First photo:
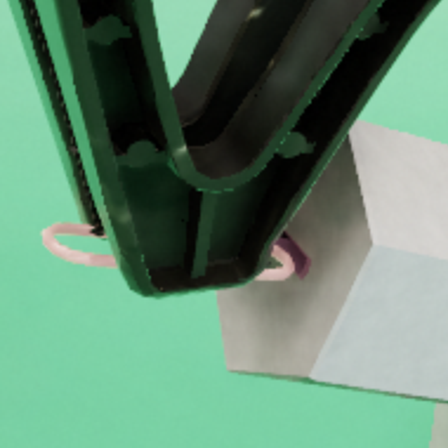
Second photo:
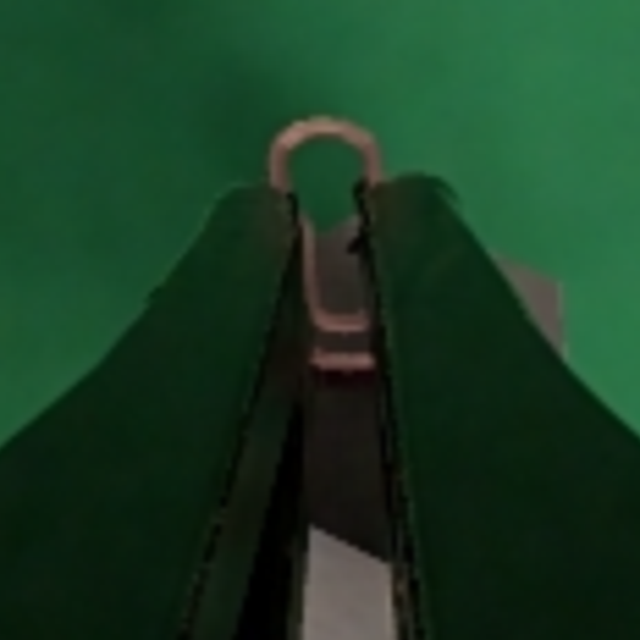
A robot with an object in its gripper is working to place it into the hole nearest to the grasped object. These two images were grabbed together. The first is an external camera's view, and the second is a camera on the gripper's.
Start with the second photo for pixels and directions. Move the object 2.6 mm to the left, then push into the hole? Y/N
No. That move goes the wrong way. Tilt the object's tail end 6° toward the viewer, pivoting on its leading end. Shift the object 2.6 mm to the right. Then guide it straight in.

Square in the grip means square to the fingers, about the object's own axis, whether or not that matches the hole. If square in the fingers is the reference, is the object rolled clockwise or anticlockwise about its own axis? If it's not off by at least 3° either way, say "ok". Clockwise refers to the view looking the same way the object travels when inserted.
ok
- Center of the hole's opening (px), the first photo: (285, 245)
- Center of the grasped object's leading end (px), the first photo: (291, 260)
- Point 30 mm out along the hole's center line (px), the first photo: (32, 192)
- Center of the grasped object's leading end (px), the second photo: (348, 367)
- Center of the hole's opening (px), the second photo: (383, 373)
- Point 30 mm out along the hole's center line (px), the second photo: (376, 147)
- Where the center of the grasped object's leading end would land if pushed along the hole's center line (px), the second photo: (349, 370)
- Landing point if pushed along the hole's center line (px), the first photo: (293, 260)

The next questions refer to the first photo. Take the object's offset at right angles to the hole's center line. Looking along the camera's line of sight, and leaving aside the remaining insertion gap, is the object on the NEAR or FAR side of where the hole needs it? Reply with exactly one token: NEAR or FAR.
NEAR

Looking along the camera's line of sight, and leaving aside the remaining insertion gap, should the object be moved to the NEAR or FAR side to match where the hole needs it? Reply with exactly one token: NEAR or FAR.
FAR
